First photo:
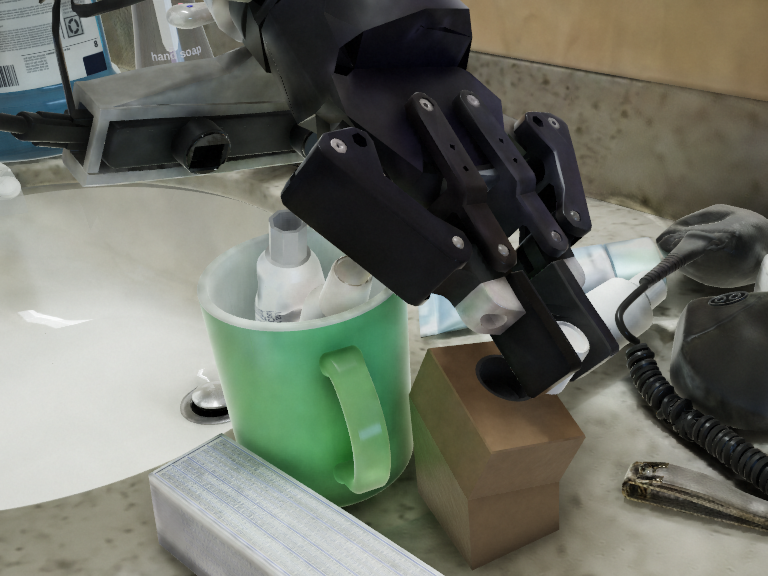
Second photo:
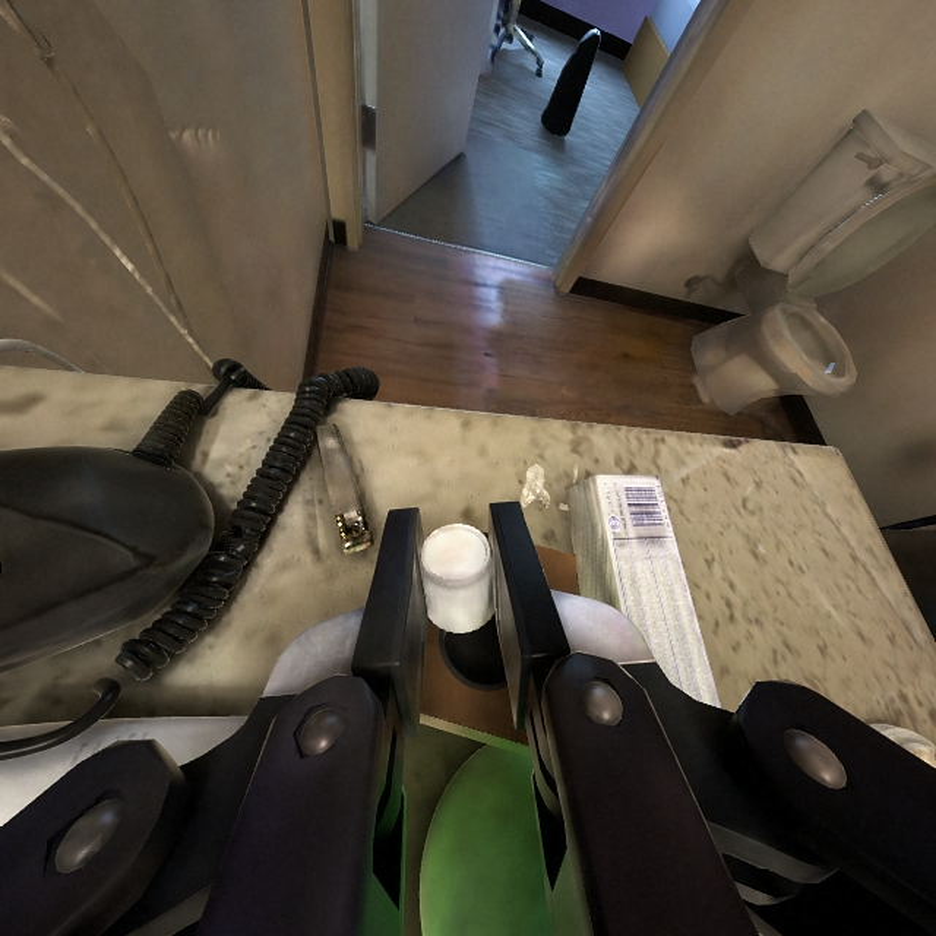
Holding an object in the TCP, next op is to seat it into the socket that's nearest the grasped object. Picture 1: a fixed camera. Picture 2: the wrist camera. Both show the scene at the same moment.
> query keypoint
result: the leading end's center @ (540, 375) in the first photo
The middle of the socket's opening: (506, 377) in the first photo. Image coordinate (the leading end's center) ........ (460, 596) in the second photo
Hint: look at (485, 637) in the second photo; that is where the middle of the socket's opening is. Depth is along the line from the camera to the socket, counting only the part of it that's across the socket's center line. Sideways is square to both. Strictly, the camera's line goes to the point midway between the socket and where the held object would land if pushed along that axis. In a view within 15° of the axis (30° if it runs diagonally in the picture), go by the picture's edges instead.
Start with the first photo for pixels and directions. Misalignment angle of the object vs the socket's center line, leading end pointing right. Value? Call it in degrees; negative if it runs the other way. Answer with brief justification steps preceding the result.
Leading end at (540, 375)
10 mm back along its center line: (555, 355)
If it were straight, that would be at (551, 354)
The difference has a component of 4.4 px right
At about 3.04 px/mm, that's 4.4 / 3.04 = 1.4 mm
Its rear end leans asin(1.4 / 10) = 8° that way, so its leading end points left
So: -8
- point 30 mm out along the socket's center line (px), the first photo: (538, 313)
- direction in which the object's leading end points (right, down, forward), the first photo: [-0.41, 0.70, 0.58]
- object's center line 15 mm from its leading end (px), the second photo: (457, 563)
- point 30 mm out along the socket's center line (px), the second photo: (506, 588)
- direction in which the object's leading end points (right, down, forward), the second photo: [0.03, 0.74, 0.67]
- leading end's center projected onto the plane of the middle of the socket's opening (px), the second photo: (458, 605)
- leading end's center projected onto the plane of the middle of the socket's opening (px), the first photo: (534, 386)

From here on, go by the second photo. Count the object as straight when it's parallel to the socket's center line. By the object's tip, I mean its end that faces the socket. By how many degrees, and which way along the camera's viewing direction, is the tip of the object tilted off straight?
3° toward the camera

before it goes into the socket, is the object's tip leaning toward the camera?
yes
